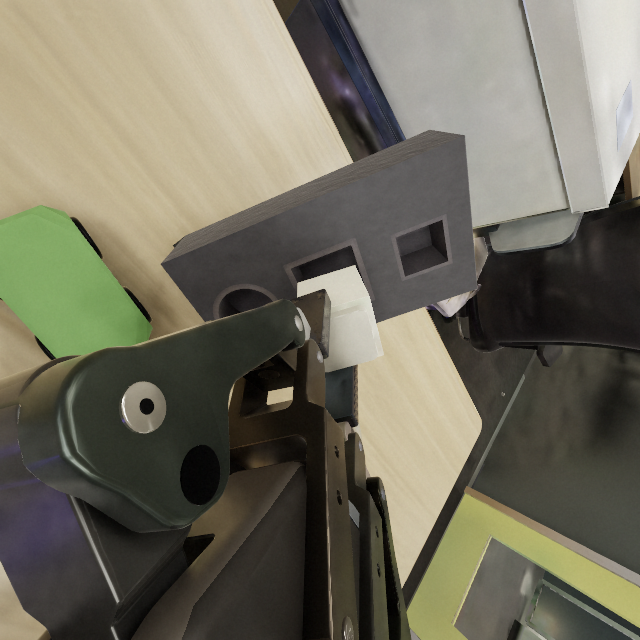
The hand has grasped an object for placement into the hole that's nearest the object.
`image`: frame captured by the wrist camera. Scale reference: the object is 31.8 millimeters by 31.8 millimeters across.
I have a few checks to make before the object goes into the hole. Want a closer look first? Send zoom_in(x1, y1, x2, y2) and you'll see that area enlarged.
zoom_in(240, 200, 420, 380)
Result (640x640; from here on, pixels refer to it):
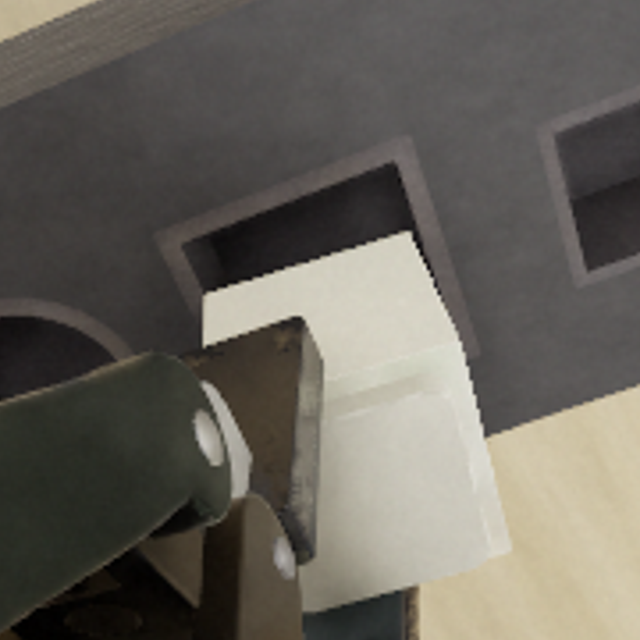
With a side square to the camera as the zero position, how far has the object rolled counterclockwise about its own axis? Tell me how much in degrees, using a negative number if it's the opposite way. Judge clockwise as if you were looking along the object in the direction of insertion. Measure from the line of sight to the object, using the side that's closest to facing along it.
5
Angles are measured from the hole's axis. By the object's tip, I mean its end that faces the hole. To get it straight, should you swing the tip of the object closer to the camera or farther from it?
closer
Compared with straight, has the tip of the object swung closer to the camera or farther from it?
farther
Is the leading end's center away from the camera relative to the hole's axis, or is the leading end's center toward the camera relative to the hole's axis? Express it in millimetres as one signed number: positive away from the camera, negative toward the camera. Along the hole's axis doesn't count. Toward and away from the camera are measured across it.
0.5
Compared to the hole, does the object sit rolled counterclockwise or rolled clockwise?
Clockwise
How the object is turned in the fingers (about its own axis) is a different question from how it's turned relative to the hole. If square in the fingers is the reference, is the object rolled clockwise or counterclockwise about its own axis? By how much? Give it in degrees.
Clockwise, 5°
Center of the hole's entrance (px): (324, 297)
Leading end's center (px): (334, 354)
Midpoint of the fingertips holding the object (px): (290, 481)
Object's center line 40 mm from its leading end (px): (364, 496)
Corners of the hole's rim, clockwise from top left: (179, 244), (395, 160), (458, 346), (263, 415)
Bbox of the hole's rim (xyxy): [179, 160, 458, 415]
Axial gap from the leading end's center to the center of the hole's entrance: 17.7 mm
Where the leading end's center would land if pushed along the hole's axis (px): (323, 300)
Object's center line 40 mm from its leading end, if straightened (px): (366, 522)
